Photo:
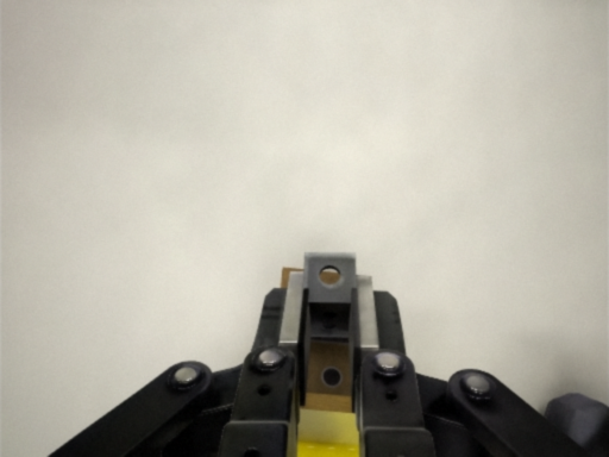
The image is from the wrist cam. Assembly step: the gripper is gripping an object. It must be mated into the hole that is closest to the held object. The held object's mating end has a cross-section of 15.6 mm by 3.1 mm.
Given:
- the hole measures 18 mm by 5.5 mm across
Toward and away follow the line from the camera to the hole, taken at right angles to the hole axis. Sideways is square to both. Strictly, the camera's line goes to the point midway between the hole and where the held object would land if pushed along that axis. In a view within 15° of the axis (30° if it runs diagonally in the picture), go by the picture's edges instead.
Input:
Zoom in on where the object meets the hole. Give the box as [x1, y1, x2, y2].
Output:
[260, 260, 380, 380]
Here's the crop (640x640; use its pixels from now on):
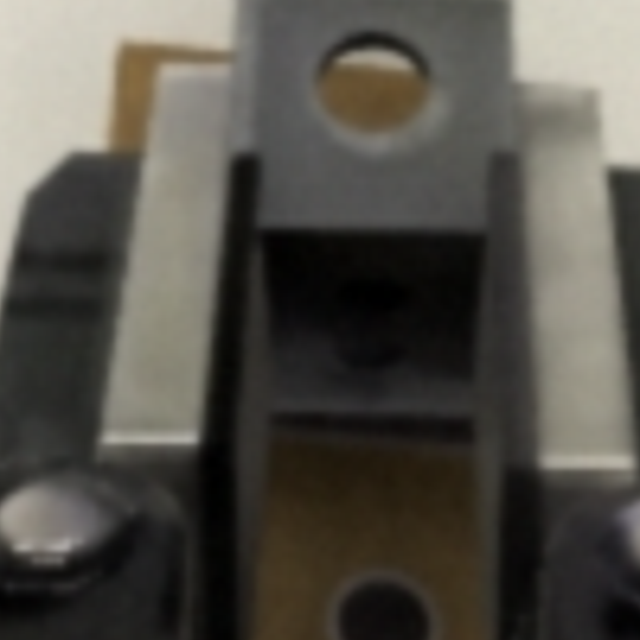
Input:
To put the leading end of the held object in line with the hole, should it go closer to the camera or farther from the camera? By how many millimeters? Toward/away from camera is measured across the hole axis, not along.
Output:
farther, 1.3 mm
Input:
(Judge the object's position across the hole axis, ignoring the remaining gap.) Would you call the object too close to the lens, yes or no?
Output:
Yes
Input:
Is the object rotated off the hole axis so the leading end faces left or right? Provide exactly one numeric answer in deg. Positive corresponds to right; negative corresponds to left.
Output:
8
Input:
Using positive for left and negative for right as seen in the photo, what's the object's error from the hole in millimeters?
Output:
+1.2 mm
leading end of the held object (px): (371,390)
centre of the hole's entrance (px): (390,396)
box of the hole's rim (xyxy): [245, 341, 532, 451]
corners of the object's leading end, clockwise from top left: (245,364), (497,369), (498,416), (244,411)
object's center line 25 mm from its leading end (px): (372,216)
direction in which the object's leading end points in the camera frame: [0.04, 0.55, 0.83]
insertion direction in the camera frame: [-0.11, 0.54, 0.83]
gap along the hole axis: 2.5 mm
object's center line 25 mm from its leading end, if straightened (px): (441,221)
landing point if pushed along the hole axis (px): (365,405)
